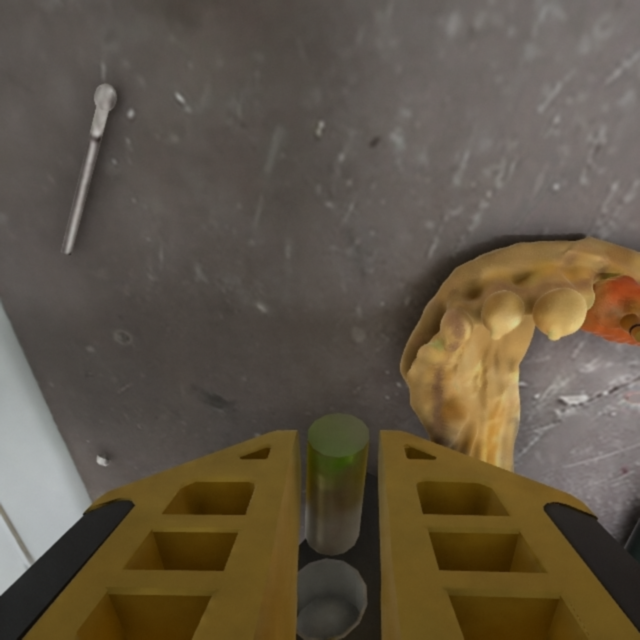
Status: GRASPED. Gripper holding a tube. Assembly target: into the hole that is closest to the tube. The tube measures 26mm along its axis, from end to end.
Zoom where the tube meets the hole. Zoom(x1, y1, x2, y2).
zoom(210, 360, 490, 640)
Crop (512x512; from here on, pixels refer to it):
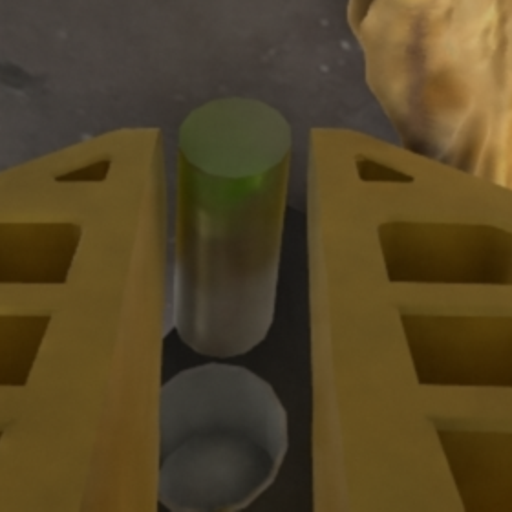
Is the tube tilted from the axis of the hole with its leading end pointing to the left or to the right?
Left
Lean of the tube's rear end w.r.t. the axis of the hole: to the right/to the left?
Right
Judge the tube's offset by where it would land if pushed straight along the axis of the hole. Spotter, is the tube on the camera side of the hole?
No
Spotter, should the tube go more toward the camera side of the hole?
Yes
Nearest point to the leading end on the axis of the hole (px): (205, 371)
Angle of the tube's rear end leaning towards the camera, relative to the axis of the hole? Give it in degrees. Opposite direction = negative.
1
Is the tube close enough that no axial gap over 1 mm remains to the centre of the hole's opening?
No
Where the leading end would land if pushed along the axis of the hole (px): (227, 374)
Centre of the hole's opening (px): (210, 434)
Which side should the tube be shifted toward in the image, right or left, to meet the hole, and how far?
Left, 2.5 mm
